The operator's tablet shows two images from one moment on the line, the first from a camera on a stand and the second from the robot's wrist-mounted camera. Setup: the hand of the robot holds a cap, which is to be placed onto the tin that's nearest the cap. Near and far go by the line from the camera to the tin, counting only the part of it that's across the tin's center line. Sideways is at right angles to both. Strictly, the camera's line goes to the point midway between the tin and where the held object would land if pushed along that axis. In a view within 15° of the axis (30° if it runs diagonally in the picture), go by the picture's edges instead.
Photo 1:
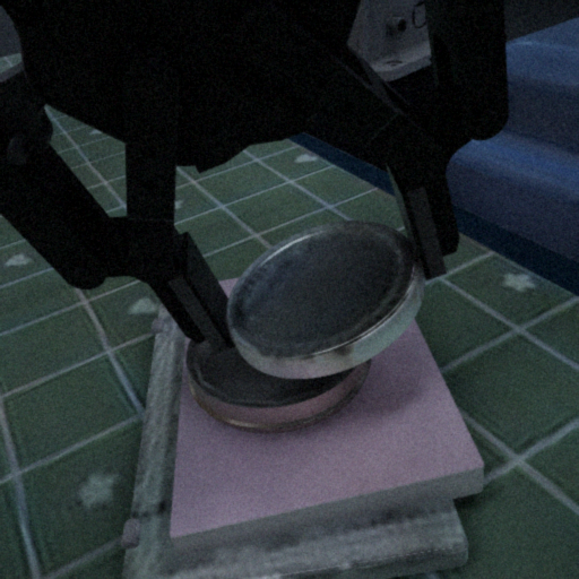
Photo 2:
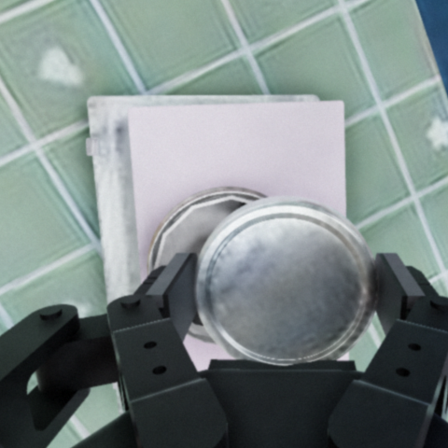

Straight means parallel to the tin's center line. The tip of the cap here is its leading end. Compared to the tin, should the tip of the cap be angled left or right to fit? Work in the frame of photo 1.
Left.
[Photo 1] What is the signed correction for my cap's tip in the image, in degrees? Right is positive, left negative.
-13°
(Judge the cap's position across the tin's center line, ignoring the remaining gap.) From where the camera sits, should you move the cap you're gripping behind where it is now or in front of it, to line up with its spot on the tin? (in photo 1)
Behind
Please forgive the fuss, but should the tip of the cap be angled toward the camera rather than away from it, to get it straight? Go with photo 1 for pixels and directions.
Yes
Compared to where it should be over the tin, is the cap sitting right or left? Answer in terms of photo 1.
right
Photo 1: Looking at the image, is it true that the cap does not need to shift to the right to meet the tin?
Yes
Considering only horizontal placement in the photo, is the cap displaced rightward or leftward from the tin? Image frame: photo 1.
It's displaced rightward.
